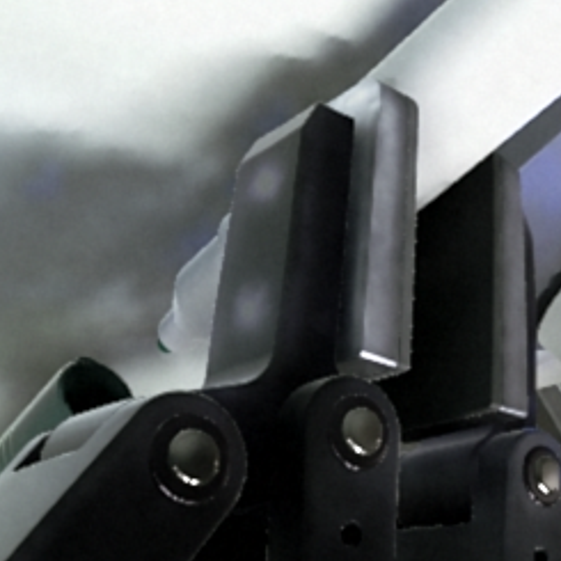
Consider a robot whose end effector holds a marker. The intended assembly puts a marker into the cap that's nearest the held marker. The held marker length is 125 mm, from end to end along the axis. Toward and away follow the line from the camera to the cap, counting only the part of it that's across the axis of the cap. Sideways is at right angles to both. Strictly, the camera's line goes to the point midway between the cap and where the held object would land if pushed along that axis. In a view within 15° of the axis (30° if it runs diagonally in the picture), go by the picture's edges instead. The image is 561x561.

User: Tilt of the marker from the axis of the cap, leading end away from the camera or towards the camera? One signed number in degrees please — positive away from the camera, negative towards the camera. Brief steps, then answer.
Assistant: If it were straight, the marker would be seen about 49° from end-on
It's seen about 43° from end-on
Its back end leans 49 - 43 = 6° towards the camera, so its leading end points away from the camera
Answer: 6
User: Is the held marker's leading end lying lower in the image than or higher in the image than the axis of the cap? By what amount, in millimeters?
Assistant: Lower, 1.8 mm
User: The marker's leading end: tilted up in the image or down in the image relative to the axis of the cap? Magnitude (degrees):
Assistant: Up, 2 degrees
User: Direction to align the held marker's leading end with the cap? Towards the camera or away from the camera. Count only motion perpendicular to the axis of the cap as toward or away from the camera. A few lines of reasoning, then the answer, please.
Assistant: Leading end at (163, 347), cap at (99, 397)
Gap along the axis ≈ 18.0 mm
Pushed straight in, it lands at (112, 398)
Its miss has a component of 9.2 px away from the camera
Scale that way ≈ 3.76 px/mm
Offset = 9.2 / 3.76 = 2.4 mm
Answer: Towards
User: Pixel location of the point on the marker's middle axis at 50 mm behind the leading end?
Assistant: (345, 186)
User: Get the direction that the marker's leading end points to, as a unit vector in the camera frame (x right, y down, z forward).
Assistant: [-0.64, 0.55, 0.53]
